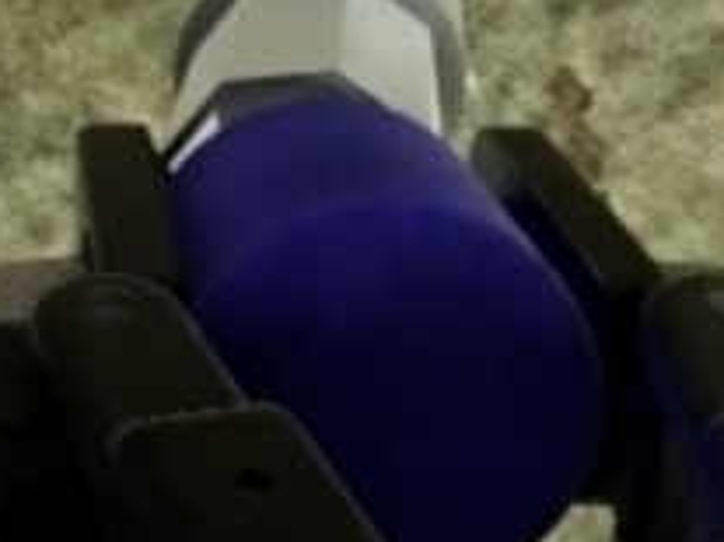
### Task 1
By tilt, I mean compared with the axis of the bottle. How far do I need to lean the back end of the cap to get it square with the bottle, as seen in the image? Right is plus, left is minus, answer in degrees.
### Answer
-13°

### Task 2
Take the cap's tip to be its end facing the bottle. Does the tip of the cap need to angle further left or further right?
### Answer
Further right

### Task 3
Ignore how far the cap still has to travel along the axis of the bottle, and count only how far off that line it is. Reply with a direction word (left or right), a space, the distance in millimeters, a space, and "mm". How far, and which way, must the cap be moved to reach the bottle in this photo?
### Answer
left 2.9 mm

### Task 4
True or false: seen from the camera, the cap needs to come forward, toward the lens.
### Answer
True

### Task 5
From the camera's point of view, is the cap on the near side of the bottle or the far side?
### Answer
The far side.

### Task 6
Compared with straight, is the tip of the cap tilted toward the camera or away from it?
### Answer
The tip is tilted 7° away from the camera.

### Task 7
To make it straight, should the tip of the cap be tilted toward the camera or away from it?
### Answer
The tip should be tilted 7° toward the camera.

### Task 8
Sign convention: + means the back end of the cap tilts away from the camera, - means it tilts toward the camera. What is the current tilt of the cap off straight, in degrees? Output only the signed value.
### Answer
-7
